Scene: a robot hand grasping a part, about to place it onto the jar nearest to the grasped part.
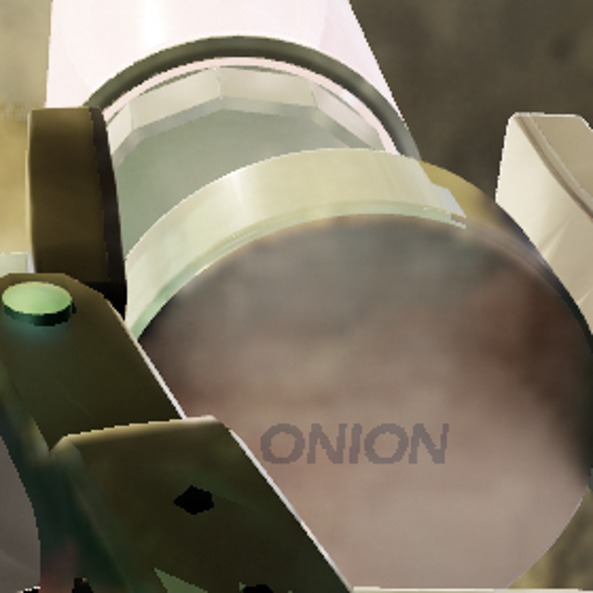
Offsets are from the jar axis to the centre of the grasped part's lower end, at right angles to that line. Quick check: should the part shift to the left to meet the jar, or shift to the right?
It should shift to the left.
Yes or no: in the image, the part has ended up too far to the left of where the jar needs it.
No
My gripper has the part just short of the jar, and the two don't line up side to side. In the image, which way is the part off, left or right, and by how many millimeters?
Right, 5.6 mm
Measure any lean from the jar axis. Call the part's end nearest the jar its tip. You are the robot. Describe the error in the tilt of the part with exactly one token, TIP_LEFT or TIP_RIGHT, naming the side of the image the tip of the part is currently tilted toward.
TIP_LEFT
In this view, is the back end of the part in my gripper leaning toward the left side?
No
